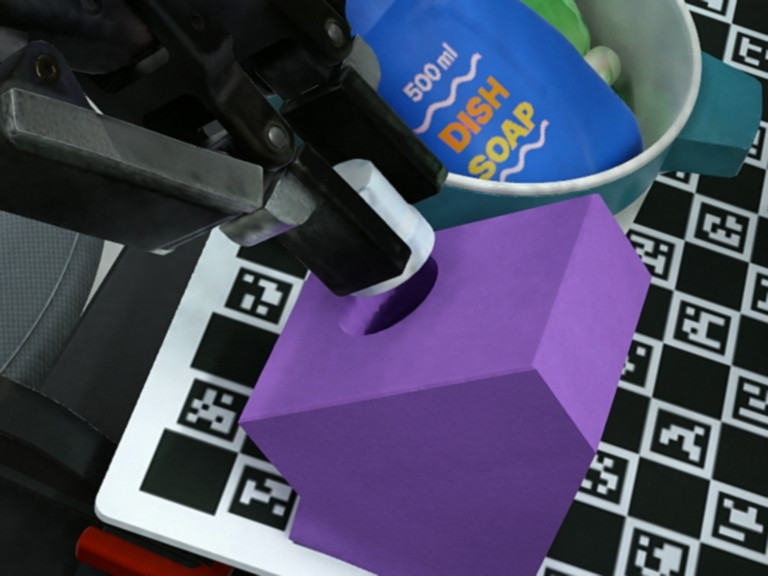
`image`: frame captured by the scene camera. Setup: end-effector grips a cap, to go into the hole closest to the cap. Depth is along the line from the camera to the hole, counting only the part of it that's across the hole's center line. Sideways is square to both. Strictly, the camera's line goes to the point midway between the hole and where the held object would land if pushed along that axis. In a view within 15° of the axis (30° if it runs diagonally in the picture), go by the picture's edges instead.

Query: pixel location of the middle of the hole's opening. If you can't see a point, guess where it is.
(387, 293)
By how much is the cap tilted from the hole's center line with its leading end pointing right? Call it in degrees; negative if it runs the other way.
-1
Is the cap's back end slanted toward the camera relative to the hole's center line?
yes
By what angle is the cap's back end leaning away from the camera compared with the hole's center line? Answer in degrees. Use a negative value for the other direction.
-2
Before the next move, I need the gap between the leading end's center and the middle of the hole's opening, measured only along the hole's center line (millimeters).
7.9 mm
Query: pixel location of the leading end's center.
(388, 260)
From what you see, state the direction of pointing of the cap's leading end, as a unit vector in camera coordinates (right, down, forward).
[0.48, 0.69, 0.53]
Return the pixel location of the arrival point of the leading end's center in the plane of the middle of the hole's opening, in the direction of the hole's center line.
(406, 283)
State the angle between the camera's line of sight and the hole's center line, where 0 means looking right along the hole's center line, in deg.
60°
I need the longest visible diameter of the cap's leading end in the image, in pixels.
107 px
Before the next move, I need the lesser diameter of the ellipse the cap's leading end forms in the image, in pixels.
56 px
